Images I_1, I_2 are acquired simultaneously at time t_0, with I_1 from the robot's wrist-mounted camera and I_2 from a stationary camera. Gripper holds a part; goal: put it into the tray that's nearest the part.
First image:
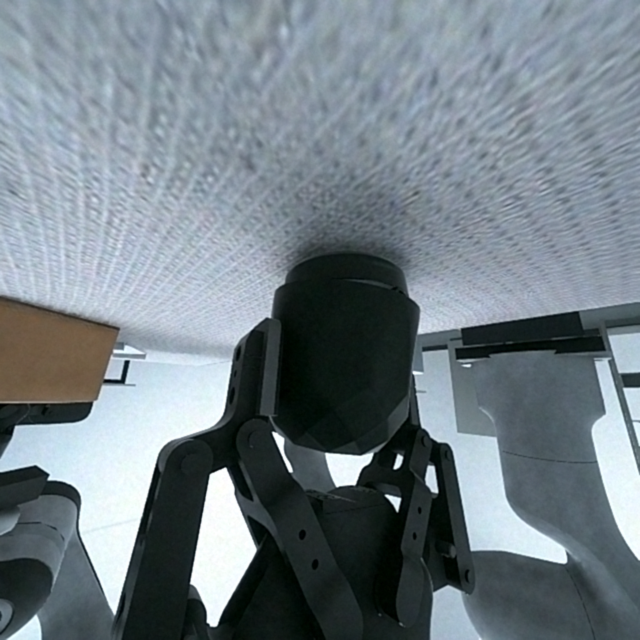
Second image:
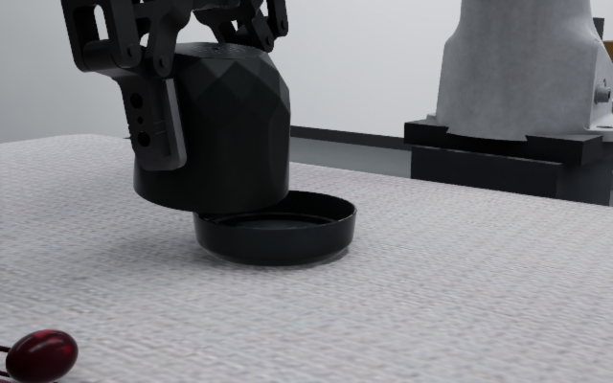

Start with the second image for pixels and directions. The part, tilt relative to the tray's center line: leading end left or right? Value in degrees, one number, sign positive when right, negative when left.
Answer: -3
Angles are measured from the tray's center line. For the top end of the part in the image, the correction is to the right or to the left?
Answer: left
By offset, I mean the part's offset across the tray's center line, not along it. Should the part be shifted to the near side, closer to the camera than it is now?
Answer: No
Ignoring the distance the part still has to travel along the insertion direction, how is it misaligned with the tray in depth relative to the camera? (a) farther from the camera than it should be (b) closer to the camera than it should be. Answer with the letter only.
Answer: b
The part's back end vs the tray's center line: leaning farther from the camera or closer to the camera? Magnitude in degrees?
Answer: Closer, 7°
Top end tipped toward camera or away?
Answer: toward
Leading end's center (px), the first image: (344, 307)
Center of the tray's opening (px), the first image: (344, 304)
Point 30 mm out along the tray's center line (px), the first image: (344, 350)
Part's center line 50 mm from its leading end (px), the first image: (331, 406)
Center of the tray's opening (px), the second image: (274, 207)
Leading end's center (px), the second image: (211, 185)
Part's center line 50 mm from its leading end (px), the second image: (215, 83)
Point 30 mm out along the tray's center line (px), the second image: (274, 147)
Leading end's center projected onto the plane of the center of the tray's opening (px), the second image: (212, 210)
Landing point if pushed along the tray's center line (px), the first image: (344, 285)
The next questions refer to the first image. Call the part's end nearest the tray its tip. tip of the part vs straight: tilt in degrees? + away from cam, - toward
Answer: -2°
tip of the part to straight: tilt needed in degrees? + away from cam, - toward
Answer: +2°
